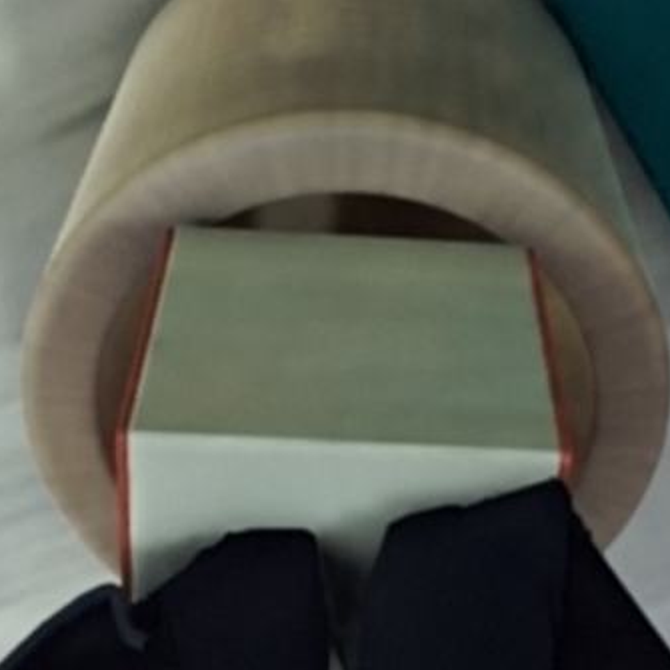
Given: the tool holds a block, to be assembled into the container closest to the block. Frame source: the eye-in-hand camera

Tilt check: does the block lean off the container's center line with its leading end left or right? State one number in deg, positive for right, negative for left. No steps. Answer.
0
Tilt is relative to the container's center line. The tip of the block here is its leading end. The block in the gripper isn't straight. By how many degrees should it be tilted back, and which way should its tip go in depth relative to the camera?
2°, tip away from the camera
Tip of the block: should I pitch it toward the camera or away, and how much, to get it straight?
Away, 2°
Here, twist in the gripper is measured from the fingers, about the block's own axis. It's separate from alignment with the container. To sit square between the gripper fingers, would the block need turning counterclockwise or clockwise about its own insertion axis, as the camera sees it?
Counterclockwise
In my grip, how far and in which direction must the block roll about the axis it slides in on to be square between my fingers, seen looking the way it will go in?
11° counterclockwise
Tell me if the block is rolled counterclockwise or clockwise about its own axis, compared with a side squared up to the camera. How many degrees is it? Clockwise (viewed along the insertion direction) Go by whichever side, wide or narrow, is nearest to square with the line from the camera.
clockwise, 1°
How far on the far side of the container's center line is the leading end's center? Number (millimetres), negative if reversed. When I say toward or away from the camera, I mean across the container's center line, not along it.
-4.9
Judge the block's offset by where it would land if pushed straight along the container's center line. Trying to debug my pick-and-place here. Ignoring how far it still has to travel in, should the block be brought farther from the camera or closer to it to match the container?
Farther
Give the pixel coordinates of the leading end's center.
(343, 379)
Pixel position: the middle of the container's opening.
(348, 419)
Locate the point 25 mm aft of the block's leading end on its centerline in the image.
(337, 572)
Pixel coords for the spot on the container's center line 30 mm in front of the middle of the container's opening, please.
(340, 653)
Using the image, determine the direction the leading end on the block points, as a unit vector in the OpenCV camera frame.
[-0.03, -0.53, 0.85]
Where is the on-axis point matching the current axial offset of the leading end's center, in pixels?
(348, 426)
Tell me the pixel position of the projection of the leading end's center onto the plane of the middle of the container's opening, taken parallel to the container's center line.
(343, 373)
